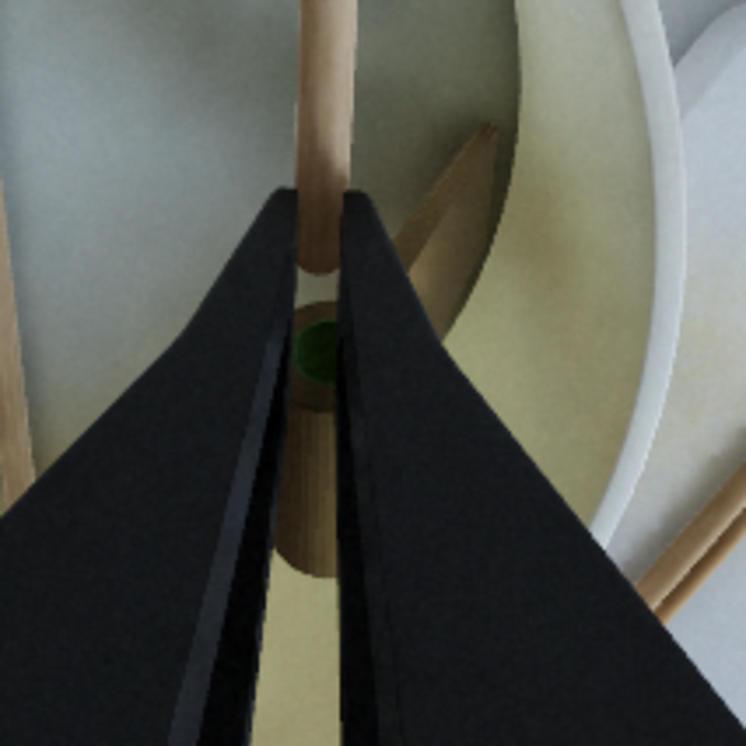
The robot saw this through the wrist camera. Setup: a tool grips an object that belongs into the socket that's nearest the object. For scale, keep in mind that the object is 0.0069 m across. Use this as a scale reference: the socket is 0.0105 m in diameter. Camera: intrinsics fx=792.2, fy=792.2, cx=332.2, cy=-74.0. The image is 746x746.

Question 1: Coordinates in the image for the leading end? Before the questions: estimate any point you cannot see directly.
(318,260)
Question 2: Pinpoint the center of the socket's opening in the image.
(333,350)
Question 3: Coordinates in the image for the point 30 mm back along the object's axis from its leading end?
(325,54)
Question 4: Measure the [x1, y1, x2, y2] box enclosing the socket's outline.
[295, 321, 371, 382]
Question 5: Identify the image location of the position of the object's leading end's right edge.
(345,261)
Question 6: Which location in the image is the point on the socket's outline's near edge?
(332,383)
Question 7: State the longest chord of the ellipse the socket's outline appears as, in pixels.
76 px
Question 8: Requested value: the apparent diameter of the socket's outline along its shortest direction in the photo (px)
61 px
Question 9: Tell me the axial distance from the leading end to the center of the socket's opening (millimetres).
15 mm
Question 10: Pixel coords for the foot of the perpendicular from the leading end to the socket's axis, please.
(336,260)
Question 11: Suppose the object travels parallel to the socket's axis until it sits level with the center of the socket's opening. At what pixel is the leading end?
(316,350)
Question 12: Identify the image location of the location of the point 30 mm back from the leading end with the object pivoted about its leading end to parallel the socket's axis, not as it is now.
(324,54)
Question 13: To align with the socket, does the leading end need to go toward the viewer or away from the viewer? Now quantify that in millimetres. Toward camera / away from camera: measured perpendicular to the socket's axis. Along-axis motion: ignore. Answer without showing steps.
0 mm
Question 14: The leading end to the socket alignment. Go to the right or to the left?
Right
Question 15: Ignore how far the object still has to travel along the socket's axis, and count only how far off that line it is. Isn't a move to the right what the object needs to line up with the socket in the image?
Yes
